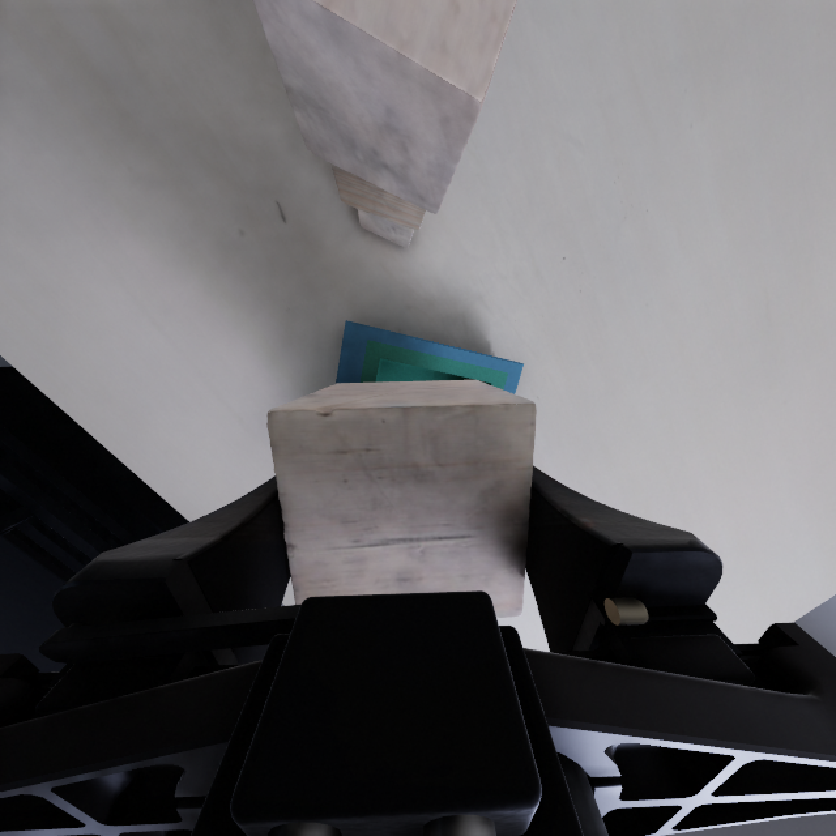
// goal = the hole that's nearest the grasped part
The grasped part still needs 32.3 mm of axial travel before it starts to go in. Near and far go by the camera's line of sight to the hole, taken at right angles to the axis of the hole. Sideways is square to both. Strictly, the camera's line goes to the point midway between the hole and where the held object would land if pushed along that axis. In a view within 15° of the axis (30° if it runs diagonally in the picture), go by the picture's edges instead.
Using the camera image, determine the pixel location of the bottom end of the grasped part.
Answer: (409, 445)
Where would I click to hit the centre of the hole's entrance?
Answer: (425, 425)
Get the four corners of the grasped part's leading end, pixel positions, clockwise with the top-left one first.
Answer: (337, 383), (476, 379), (473, 501), (348, 506)
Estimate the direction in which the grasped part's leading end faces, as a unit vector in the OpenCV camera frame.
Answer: [-0.02, -0.22, 0.97]
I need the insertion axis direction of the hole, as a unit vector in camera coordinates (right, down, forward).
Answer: [-0.14, -0.23, 0.96]
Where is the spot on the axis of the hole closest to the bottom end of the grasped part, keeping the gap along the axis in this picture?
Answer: (434, 439)
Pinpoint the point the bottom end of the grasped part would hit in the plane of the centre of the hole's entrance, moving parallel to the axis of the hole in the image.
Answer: (404, 430)
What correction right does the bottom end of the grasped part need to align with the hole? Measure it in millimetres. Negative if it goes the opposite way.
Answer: 15.3
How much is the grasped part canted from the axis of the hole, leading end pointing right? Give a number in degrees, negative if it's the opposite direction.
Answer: 6
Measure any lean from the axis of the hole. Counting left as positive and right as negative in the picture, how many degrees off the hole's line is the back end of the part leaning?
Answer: 6°
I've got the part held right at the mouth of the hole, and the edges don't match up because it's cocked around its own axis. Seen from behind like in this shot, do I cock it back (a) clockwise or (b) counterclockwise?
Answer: a
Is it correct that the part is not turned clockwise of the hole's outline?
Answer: Yes
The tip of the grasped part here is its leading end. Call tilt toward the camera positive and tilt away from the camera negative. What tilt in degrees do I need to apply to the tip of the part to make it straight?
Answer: +4°
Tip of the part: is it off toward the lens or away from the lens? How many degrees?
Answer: Away from the lens, 4°
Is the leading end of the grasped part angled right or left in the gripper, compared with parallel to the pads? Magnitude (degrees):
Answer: 0°
